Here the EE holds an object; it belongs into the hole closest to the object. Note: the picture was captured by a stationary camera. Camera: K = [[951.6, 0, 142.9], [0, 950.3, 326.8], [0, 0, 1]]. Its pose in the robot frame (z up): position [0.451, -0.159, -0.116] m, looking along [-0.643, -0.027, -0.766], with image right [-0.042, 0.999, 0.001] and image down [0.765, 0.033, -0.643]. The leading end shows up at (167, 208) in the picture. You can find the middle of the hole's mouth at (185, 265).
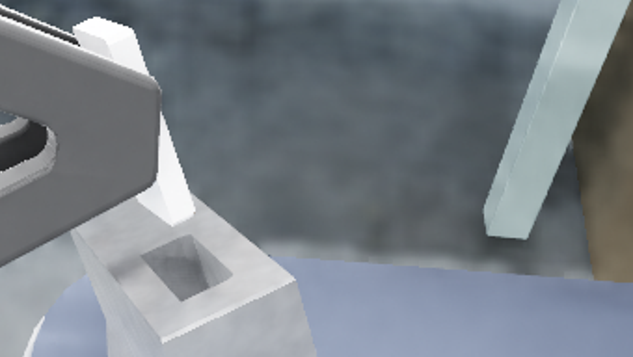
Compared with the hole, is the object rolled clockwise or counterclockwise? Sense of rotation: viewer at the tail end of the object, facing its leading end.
counterclockwise
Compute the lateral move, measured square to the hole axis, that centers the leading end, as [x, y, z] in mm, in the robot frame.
[1.7, 0.1, 0.6]
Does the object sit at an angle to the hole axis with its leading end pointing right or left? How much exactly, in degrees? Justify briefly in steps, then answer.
Leading end at (167, 208)
20 mm back along its center line: (121, 82)
If it were straight, that would be at (123, 81)
The difference has a component of 2.3 px left
At about 7.32 px/mm, that's 2.3 / 7.32 = 0.3 mm
Its tail end leans asin(0.3 / 20) = 1° that way, so its leading end points right
So: right, 1 deg
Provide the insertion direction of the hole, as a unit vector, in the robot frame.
[0.28, 0.32, -0.90]
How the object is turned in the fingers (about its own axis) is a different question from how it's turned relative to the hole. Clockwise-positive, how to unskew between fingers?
+5°
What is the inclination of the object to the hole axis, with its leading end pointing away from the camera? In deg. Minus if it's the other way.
1
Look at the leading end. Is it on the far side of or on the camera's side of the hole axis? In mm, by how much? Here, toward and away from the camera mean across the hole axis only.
far side, 1.8 mm
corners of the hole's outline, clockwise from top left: (139, 255), (189, 232), (236, 276), (180, 302)
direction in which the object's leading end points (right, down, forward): [0.33, 0.80, 0.51]
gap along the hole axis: 9.1 mm
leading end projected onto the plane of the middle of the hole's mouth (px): (185, 259)
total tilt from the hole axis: 1 deg
